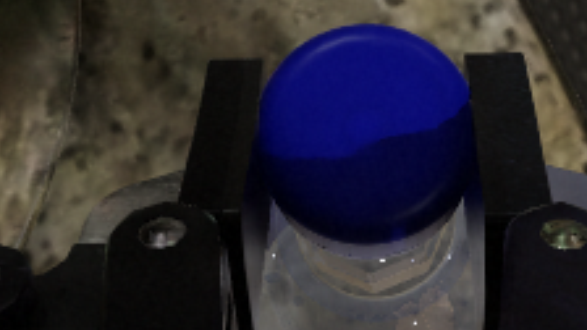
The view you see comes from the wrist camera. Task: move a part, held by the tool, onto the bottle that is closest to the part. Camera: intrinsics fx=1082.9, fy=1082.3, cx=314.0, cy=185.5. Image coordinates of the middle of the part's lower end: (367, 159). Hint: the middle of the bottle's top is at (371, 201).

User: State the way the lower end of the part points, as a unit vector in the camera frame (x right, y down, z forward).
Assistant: [0.06, 0.18, 0.98]
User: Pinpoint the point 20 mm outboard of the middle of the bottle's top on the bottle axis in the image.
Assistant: (365, 175)
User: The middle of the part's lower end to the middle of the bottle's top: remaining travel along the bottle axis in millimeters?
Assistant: Can't tell exactly when looking along the axis: about 0 to 17 mm. A look from the side would help.
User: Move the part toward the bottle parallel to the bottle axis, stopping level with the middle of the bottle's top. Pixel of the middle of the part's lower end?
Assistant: (368, 163)
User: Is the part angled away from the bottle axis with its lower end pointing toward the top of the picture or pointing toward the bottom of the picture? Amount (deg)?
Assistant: 0°
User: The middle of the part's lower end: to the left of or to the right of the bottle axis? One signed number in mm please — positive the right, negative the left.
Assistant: -0.4
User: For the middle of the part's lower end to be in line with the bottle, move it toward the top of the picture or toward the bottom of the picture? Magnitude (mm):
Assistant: down, 5.7 mm
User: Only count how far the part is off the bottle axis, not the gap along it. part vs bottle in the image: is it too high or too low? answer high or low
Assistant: high
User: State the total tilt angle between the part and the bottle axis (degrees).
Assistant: 1°
